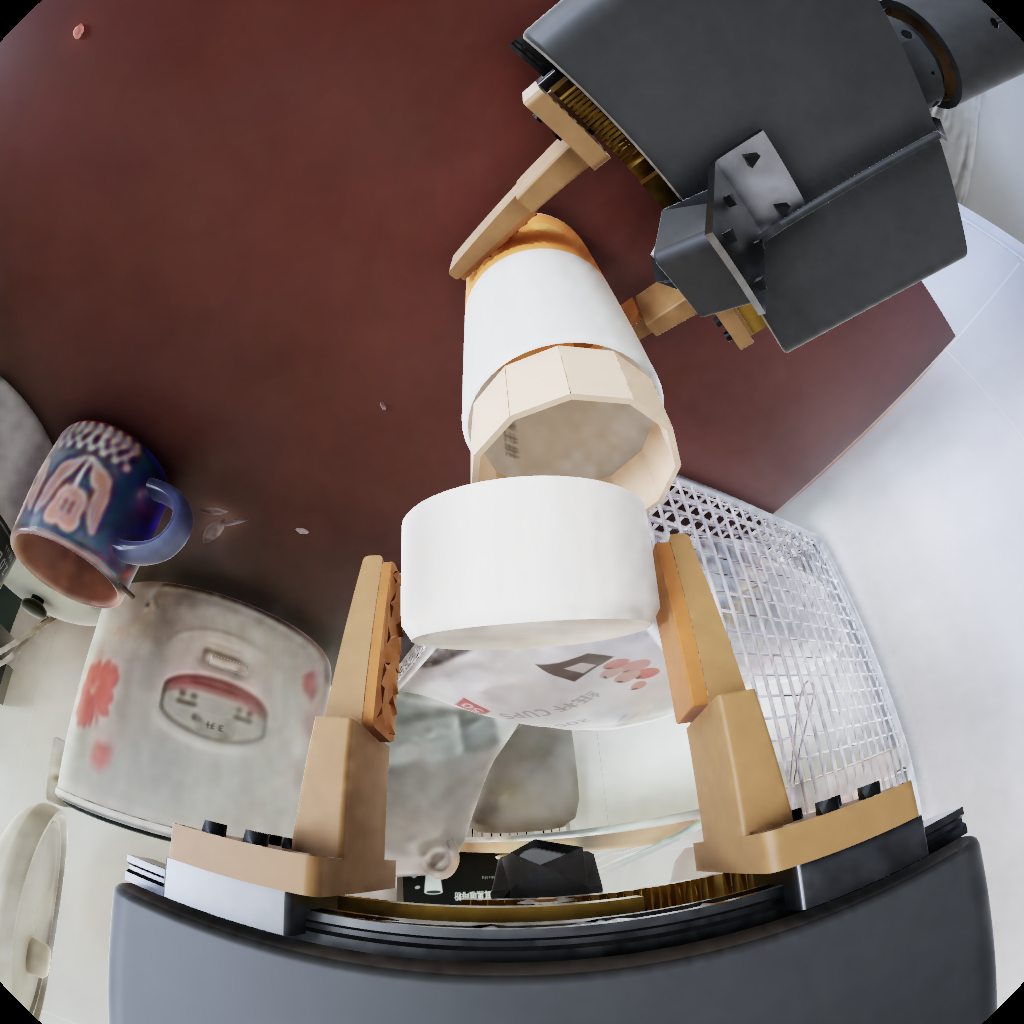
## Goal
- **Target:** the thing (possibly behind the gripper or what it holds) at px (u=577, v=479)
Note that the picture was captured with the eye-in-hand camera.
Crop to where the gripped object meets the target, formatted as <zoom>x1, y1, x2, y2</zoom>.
<zoom>370, 260, 850, 740</zoom>
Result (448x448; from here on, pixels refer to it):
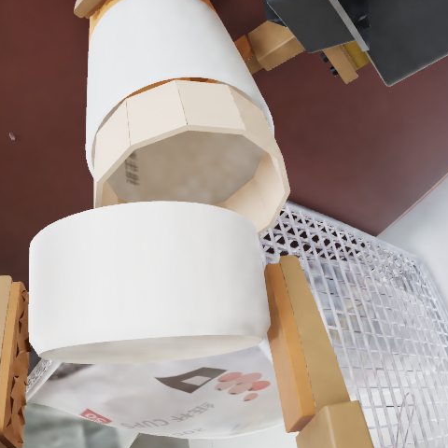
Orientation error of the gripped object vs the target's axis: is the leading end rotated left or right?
right
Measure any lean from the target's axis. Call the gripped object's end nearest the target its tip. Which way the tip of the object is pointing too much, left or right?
It points too much to the right.
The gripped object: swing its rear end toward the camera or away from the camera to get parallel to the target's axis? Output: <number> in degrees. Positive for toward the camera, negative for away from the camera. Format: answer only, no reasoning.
18
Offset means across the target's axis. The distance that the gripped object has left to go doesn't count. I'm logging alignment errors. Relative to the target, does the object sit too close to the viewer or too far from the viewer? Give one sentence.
It sits too far from the viewer.
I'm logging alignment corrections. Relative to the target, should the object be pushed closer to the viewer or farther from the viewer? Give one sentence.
It should be pushed closer to the viewer.
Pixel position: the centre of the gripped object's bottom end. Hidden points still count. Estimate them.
(144, 250)
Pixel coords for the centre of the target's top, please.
(193, 205)
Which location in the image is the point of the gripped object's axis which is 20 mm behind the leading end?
(150, 338)
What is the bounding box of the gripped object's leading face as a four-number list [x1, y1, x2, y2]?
[30, 201, 257, 280]
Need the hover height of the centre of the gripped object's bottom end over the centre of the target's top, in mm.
9.9 mm
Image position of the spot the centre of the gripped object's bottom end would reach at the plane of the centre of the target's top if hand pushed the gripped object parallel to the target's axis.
(141, 217)
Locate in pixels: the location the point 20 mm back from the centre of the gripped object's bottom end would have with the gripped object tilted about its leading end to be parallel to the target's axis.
(151, 329)
